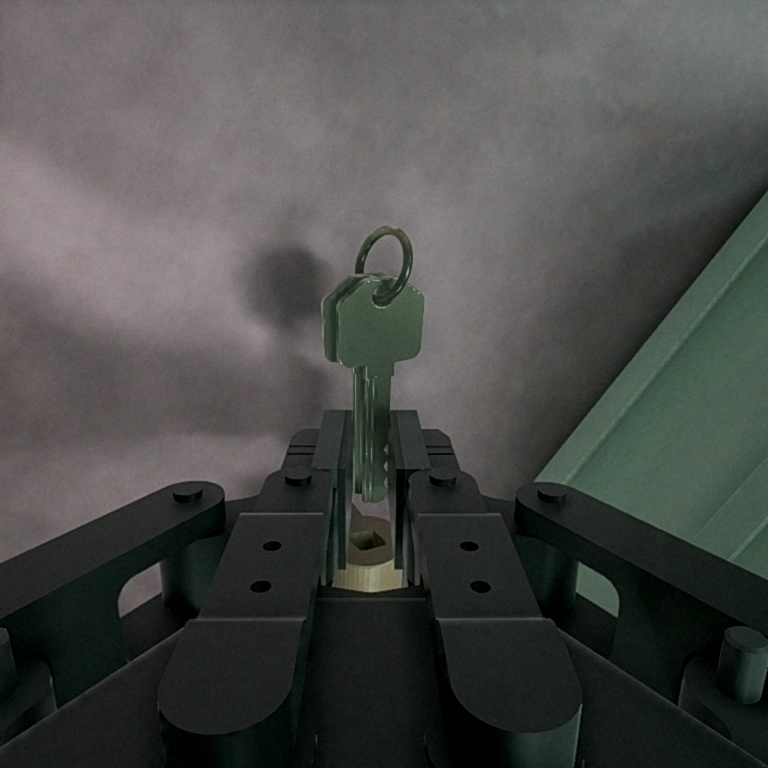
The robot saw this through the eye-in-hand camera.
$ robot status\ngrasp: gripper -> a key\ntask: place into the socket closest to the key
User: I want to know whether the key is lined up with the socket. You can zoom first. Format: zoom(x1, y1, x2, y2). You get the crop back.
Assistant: zoom(260, 370, 480, 590)
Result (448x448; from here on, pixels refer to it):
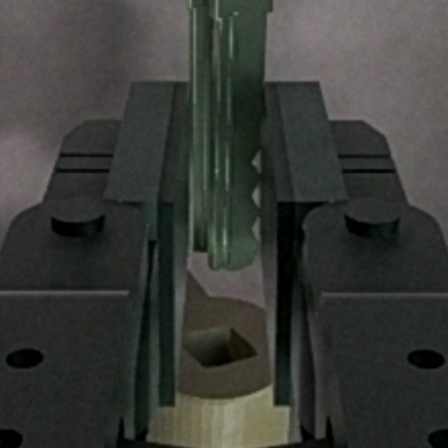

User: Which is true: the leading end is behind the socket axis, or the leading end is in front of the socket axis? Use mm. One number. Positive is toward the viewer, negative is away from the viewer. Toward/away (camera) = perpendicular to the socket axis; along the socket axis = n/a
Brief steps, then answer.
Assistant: Leading end at (220, 259), socket at (216, 345)
Gap along the axis ≈ 6.9 mm
Pushed straight in, it lands at (219, 302)
Its miss has a component of 43.4 px away from the viewer
Scale that way ≈ 5.19 px/mm
Offset = 43.4 / 5.19 = 8.4 mm
Answer: -8.4

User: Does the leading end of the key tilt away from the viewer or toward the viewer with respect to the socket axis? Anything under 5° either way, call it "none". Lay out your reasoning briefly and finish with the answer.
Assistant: Leading end at (220, 259)
30 mm back along its center line: (225, 54)
If it were straight, that would be at (228, 53)
The difference has a component of 1.6 px toward the viewer
At about 4.1 px/mm, that's 1.6 / 4.1 = 0.4 mm
Its tail end leans asin(0.4 / 30) = 1° that way, so its leading end points away from the viewer
Answer: none

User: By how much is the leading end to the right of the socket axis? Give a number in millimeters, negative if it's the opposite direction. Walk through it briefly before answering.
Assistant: Leading end at (220, 259), socket at (216, 345)
Gap along the axis ≈ 6.9 mm
Pushed straight in, it lands at (219, 302)
Its miss has a component of 1.2 px to the right
Scale that way ≈ 7.86 px/mm
Offset = 1.2 / 7.86 = 0.2 mm
Answer: +0.2

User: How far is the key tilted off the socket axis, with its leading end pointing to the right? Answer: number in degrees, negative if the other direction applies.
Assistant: +1

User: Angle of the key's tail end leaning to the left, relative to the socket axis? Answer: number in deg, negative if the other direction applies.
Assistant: +1
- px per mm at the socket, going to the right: 8.0
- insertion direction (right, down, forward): [-0.04, 0.89, 0.46]
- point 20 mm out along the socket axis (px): (221, 213)
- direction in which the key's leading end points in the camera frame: [-0.03, 0.88, 0.47]
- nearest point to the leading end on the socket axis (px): (218, 301)
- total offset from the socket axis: 8.4 mm
